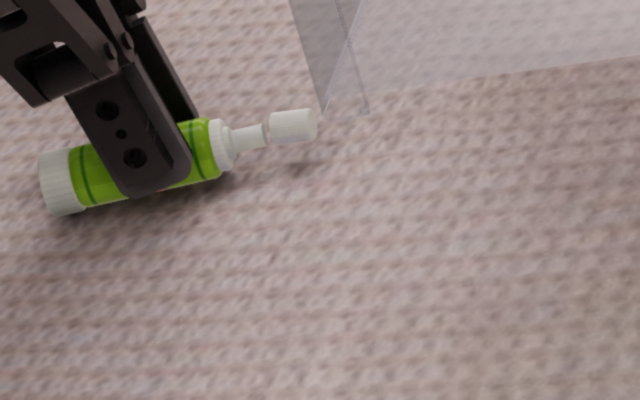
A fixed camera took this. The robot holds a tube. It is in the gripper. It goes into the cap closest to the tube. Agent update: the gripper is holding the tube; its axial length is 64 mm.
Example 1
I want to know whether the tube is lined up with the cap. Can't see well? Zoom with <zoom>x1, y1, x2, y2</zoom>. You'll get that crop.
<zoom>180, 70, 300, 190</zoom>
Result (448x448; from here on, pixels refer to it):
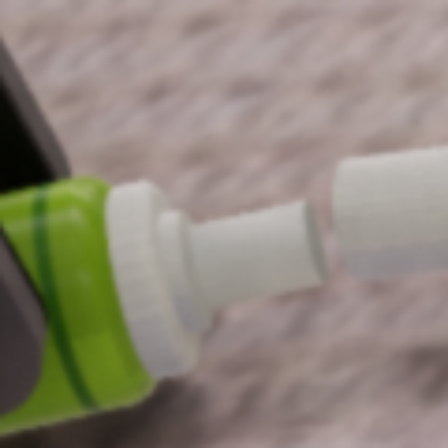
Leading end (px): (315, 241)
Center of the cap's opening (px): (353, 219)
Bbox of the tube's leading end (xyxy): [304, 200, 327, 283]
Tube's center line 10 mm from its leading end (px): (188, 271)
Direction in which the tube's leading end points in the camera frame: [0.96, -0.22, -0.15]
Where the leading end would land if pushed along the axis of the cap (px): (346, 238)
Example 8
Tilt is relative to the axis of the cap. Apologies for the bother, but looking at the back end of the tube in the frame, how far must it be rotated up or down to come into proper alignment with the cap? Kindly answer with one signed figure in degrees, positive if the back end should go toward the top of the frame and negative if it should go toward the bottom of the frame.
+6°
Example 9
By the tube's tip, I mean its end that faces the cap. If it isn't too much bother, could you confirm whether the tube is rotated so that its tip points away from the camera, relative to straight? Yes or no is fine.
Yes
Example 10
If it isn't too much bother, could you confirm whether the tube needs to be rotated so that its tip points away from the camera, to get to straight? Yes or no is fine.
No
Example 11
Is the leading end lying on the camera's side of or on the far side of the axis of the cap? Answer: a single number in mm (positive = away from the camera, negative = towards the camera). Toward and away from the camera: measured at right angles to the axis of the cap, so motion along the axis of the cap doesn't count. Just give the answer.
-2.2
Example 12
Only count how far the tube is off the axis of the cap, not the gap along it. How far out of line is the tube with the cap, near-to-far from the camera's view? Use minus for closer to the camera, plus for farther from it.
-2.2 mm
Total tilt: 11°
